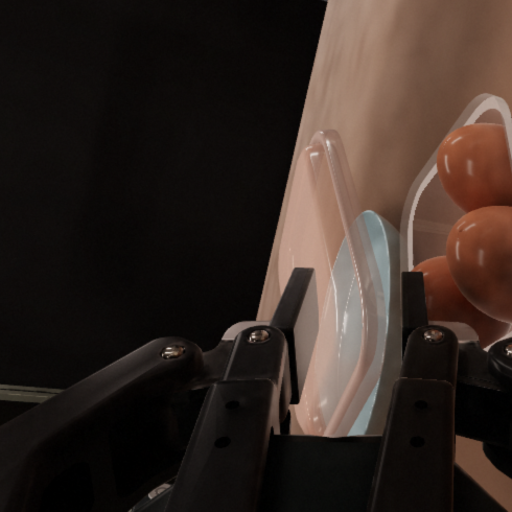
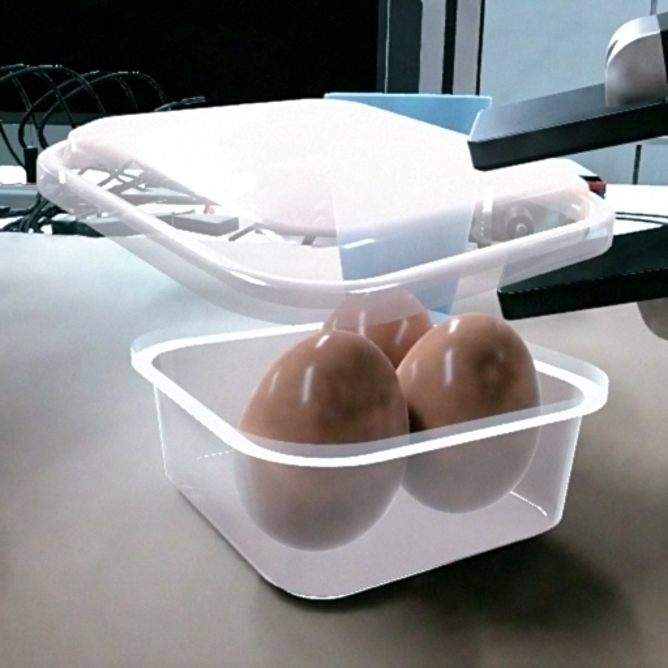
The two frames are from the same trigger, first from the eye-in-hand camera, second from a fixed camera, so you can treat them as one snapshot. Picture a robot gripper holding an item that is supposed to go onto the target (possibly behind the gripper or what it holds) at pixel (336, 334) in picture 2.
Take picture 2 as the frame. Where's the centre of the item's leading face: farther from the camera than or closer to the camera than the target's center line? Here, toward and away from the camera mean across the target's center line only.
closer
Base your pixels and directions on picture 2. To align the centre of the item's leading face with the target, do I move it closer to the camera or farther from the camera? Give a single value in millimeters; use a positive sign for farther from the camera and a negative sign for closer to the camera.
3.5
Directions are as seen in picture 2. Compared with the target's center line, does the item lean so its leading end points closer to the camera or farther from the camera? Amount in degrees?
farther, 12°
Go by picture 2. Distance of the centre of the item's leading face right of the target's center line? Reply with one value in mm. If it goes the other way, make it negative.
-3.6
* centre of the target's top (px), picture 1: (405, 289)
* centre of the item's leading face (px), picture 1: (330, 285)
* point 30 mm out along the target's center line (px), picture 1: (335, 278)
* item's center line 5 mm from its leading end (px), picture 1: (318, 286)
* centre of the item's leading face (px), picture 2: (323, 203)
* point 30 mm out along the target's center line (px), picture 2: (339, 204)
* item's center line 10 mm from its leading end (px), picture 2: (326, 158)
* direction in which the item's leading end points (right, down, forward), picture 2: [-0.08, 0.89, 0.44]
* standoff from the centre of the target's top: 30.6 mm
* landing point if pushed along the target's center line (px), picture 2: (321, 337)
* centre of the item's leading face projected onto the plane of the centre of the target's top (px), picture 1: (401, 296)
